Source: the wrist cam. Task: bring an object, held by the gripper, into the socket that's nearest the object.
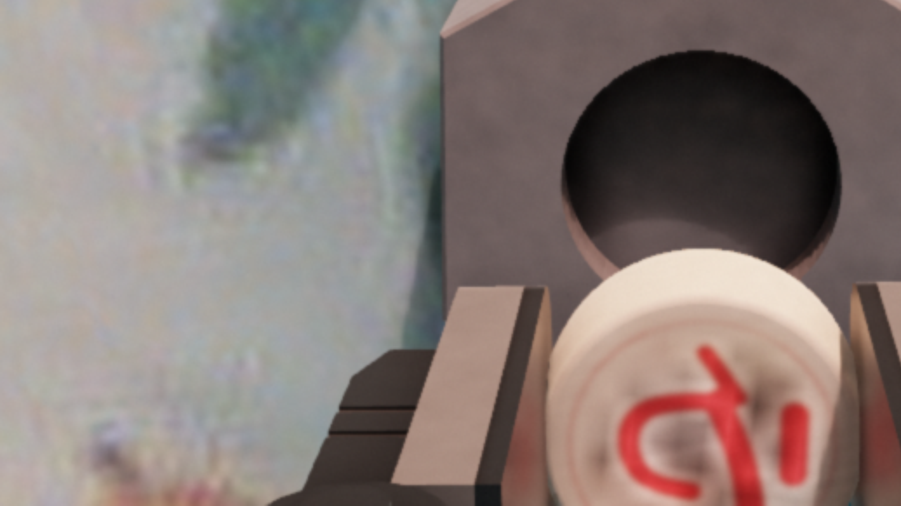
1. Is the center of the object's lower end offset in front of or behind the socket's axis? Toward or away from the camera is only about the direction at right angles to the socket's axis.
Behind
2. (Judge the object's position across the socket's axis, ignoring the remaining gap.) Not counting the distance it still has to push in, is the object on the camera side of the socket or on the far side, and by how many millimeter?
On the far side, 7 mm.
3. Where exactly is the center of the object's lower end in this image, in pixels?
(701, 390)
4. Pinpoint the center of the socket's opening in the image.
(701, 186)
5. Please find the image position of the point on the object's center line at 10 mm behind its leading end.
(702, 445)
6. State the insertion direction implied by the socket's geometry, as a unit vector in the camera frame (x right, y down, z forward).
[0.02, -0.22, 0.97]
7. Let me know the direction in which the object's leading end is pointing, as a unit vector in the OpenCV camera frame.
[0.01, -0.23, 0.97]
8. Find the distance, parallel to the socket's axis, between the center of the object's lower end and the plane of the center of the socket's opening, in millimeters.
30 mm
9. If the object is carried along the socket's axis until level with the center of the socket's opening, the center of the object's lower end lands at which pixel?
(702, 259)
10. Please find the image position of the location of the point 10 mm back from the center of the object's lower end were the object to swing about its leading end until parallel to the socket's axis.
(701, 445)
